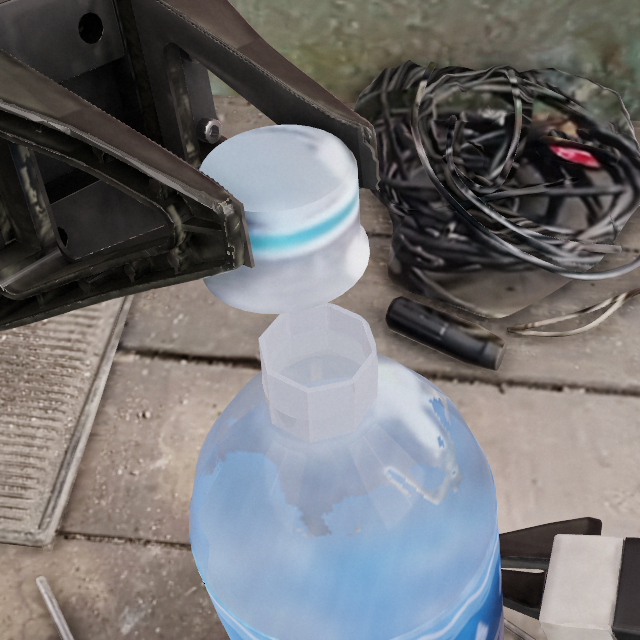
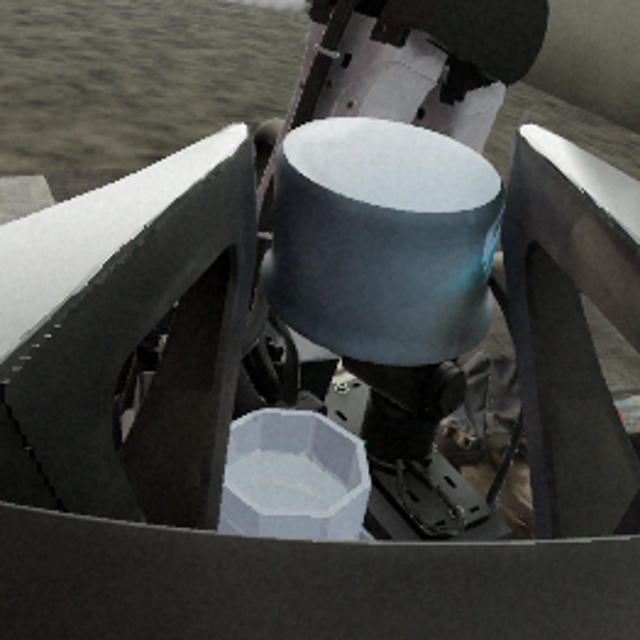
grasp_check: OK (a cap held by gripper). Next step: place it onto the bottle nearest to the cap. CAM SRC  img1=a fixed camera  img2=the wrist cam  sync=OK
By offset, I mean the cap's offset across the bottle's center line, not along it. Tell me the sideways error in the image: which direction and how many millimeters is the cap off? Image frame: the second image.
Right, 8.3 mm

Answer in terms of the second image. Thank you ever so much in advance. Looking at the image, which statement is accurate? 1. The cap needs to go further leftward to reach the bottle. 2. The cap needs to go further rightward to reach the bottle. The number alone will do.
1

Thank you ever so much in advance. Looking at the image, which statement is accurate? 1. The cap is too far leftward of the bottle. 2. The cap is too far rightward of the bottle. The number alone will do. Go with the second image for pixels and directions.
2

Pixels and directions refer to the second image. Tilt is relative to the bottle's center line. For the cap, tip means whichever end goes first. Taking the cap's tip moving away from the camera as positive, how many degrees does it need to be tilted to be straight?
-5.4°
